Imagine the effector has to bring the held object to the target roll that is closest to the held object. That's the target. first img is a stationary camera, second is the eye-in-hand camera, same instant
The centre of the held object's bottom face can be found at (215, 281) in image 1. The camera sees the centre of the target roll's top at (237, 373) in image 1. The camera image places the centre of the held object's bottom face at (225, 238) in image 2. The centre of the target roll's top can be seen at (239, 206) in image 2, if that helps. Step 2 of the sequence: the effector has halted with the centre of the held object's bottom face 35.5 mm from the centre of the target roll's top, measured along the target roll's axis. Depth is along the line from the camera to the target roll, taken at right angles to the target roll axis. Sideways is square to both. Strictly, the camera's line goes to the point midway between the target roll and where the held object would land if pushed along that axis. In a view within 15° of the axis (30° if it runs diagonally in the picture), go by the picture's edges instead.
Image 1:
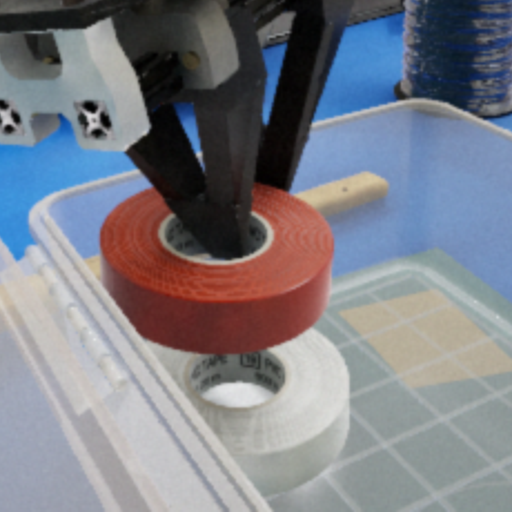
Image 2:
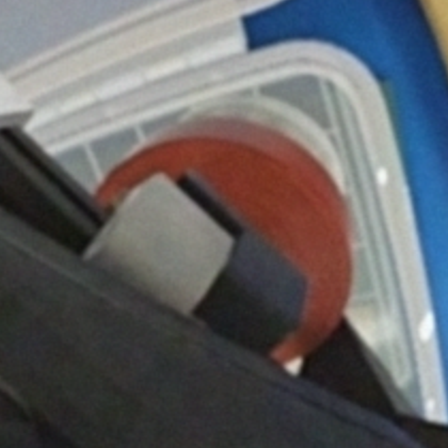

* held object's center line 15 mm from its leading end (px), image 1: (215, 240)
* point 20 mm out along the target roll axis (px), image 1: (235, 322)
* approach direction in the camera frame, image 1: [0.06, 0.93, 0.35]
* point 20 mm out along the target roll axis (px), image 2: (229, 232)
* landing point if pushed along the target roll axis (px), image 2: (244, 191)
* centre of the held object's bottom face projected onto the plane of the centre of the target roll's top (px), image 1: (219, 372)
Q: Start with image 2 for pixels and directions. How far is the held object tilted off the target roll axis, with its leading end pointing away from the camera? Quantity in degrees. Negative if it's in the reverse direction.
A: -3
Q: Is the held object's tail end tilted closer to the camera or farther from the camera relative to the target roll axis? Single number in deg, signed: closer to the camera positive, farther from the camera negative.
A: -3
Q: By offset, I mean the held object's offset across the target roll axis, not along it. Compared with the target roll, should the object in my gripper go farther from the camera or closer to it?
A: It should go farther from the camera.
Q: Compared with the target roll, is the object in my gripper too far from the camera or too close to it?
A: It's too close to the camera.
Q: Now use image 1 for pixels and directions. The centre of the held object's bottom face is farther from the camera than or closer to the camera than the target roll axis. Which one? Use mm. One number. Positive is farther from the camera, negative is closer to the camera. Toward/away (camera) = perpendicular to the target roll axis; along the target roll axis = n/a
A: 0.7
